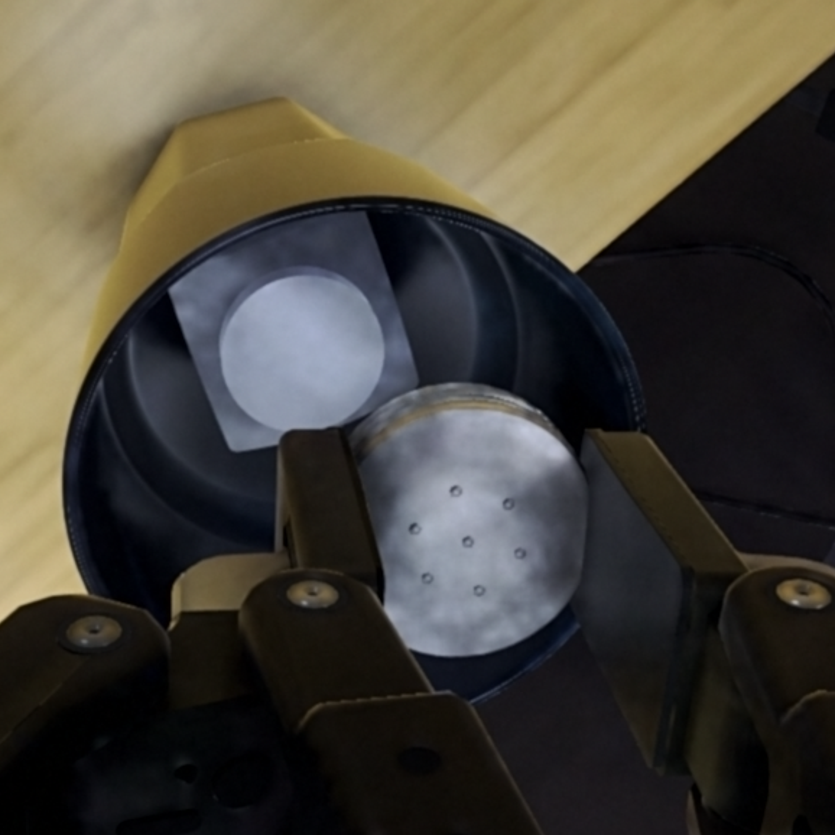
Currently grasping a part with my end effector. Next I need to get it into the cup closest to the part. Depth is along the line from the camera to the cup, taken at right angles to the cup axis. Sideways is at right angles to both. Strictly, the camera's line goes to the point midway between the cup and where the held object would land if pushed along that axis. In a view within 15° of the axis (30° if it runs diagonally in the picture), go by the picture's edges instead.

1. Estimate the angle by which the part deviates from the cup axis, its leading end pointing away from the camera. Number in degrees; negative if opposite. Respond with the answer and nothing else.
+6.2
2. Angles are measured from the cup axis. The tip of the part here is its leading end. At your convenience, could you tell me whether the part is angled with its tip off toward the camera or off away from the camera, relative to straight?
Away
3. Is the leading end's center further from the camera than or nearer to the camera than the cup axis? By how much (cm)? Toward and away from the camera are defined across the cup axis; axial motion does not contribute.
Nearer, 0.26 cm
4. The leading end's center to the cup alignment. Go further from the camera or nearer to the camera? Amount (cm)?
Further, 0.26 cm
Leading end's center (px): (451, 508)
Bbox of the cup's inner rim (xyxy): [76, 211, 633, 725]
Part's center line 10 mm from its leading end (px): (467, 539)
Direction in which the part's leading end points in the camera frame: [-0.04, -0.30, 0.95]
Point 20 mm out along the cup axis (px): (386, 559)
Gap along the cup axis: 1.94 cm
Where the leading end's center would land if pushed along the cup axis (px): (418, 442)
